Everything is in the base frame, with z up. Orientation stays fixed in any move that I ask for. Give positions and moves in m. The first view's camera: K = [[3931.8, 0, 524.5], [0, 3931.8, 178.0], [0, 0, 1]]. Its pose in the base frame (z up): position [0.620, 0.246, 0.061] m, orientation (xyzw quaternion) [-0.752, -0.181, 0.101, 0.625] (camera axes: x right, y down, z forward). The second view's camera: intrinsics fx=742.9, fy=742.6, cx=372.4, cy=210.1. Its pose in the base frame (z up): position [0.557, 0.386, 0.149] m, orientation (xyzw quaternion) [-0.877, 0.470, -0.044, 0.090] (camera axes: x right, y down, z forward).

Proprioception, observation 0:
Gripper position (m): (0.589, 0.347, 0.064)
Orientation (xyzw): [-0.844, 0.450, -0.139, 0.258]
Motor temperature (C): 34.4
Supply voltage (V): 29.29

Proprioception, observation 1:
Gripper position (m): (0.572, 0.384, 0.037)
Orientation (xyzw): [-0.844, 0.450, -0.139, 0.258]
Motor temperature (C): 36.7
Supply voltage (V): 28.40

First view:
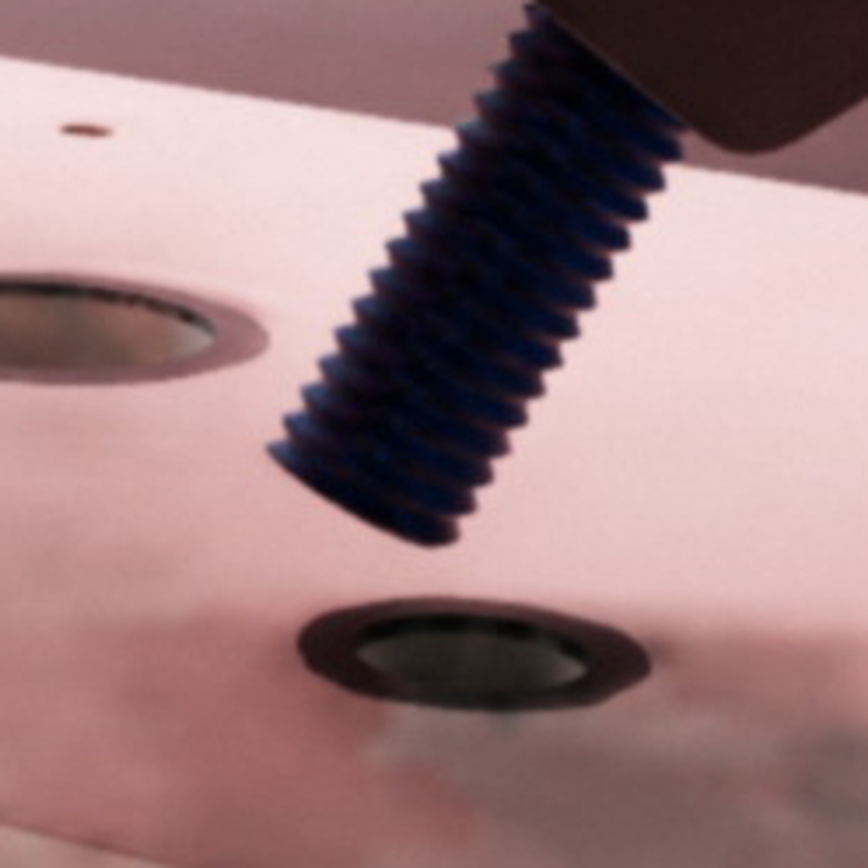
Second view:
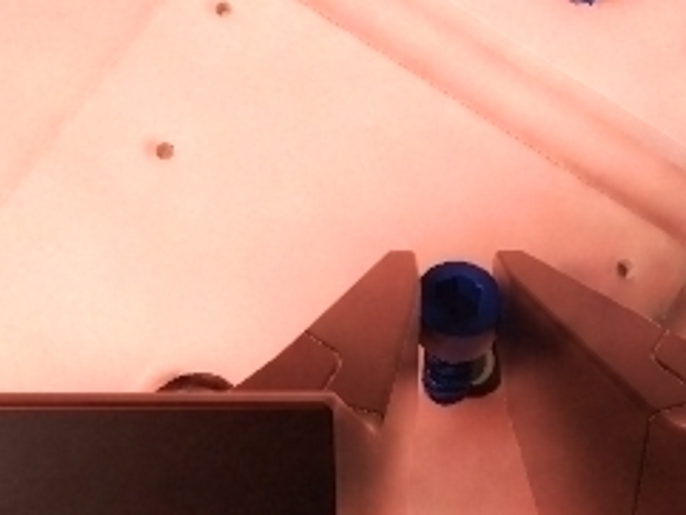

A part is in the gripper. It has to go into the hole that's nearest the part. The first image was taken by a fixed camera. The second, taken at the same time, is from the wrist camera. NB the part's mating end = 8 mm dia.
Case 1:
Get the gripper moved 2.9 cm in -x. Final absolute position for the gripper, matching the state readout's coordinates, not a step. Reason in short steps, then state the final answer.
Now at (0.572, 0.384, 0.037)
Move by (-0.029, 0.000, 0.000)
x: 0.572 - 0.029 = 0.543
y: 0.384 + 0.000 = 0.384
z: 0.037 + 0.000 = 0.037
Final answer: (0.543, 0.384, 0.037)
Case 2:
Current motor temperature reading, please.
36.7 C
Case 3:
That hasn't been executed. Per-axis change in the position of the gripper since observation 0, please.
(-0.017, 0.037, -0.027)
